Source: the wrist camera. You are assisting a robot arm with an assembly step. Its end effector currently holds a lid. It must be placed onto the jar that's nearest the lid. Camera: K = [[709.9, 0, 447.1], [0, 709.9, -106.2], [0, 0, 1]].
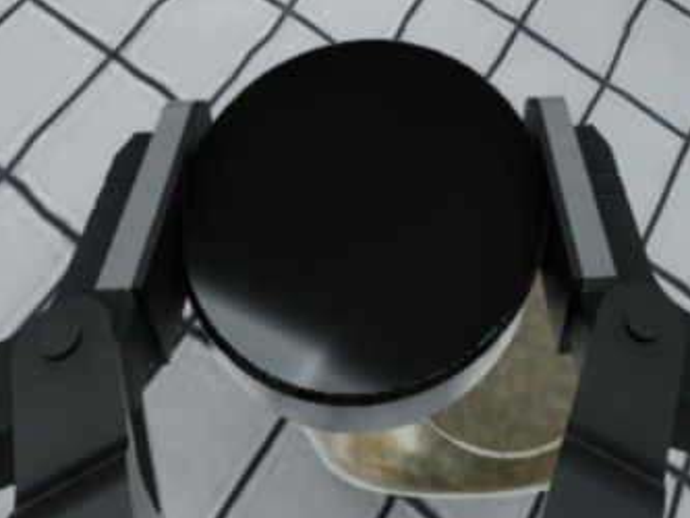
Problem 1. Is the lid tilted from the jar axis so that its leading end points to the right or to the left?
right
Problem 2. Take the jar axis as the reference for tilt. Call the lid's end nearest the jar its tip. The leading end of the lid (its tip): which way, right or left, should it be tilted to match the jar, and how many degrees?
Left, 6.4°
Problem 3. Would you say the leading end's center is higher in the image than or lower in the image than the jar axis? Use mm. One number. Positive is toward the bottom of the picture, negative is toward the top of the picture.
-12.5
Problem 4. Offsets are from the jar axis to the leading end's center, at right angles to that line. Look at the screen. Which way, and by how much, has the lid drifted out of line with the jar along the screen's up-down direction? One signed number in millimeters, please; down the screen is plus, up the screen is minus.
-12.5 mm
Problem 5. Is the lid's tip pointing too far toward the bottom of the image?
Yes
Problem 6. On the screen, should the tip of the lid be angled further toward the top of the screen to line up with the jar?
Yes
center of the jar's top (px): x=507, y=303
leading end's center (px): x=368, y=229
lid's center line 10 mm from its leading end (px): x=367, y=205
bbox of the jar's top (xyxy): [384, 172, 624, 457]
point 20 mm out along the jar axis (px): x=534, y=305
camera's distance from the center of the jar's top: 17.4 cm
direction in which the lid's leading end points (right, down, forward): [-0.05, 0.74, 0.67]
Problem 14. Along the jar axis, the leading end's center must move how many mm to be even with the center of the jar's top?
Hard to tell from nearly end-on: probably 4 to 23 mm. A look from the side would help.
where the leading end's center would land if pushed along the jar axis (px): x=361, y=235
